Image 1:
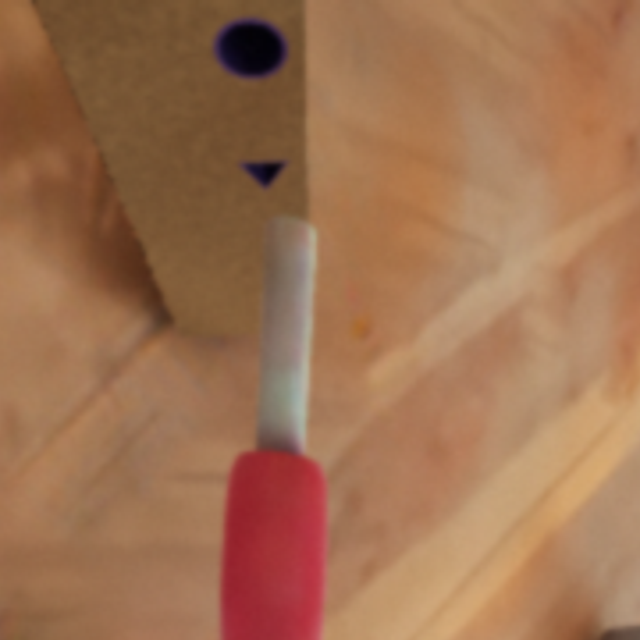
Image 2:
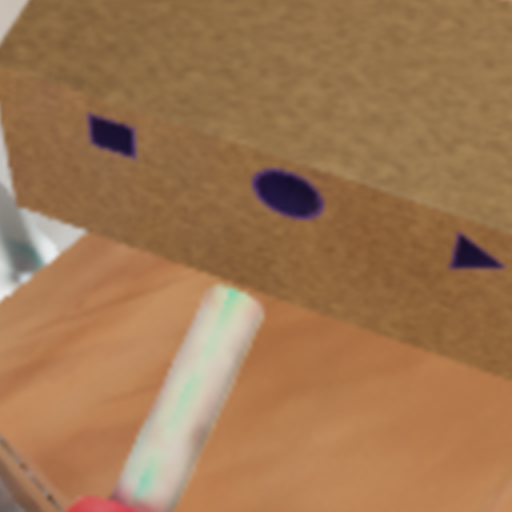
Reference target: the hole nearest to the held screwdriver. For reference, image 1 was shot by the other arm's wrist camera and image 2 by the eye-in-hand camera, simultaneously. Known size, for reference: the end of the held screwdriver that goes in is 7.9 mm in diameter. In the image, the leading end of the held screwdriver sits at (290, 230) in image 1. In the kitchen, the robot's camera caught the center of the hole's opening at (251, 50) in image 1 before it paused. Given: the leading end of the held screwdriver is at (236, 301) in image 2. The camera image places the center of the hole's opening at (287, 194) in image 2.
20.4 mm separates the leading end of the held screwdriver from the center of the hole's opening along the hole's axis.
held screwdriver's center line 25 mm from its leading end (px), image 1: (281, 419)
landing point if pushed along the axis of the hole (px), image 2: (294, 180)
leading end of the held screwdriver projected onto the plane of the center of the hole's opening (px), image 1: (278, 54)
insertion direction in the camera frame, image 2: [0.46, -0.73, 0.50]
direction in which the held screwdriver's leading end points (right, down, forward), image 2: [0.45, -0.80, 0.39]
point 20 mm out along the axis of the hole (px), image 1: (264, 225)
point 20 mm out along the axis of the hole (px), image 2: (230, 311)
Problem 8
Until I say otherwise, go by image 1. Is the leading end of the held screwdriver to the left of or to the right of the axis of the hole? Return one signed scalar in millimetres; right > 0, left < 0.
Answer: +3.7
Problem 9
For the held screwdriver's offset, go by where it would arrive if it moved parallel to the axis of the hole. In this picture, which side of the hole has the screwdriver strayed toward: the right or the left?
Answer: It has strayed toward the right.
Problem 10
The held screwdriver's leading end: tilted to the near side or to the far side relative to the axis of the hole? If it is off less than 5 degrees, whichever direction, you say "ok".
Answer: ok
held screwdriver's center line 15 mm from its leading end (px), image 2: (187, 405)
